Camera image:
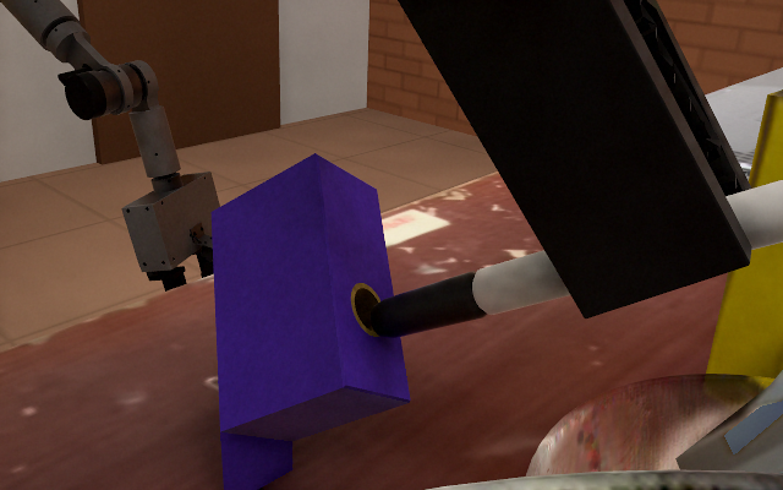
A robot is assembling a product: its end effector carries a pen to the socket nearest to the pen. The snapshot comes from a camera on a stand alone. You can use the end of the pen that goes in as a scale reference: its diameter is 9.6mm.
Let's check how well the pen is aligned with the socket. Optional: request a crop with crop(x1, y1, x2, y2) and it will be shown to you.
crop(310, 180, 540, 410)
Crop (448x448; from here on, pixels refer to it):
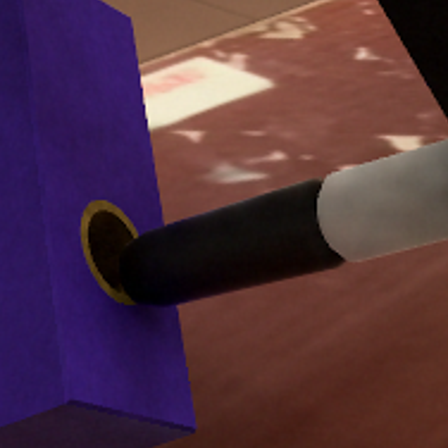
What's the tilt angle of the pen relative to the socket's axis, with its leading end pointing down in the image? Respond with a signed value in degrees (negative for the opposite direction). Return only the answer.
-5.2
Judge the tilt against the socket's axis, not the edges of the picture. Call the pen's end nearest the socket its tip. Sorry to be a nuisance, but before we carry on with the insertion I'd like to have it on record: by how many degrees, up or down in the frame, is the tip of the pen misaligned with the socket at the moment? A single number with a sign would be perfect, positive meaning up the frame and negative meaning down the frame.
+5.2°
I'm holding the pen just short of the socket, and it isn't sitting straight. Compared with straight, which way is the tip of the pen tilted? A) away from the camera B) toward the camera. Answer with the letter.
A
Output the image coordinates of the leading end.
(133, 275)
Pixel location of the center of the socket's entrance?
(115, 252)
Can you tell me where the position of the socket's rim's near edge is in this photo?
(93, 260)
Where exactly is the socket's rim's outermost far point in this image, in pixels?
(136, 243)
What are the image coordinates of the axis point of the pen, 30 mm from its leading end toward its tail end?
(351, 215)
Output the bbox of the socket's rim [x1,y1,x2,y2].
[87, 210, 142, 294]
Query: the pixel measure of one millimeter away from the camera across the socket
4.5
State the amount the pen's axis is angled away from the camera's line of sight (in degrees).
52.9°
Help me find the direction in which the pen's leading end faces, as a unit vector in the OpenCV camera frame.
[-0.78, 0.27, 0.56]
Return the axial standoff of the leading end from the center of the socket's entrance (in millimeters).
0.7 mm
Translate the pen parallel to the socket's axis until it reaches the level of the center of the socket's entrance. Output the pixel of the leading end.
(128, 277)
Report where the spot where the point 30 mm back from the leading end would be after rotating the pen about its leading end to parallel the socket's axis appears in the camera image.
(354, 186)
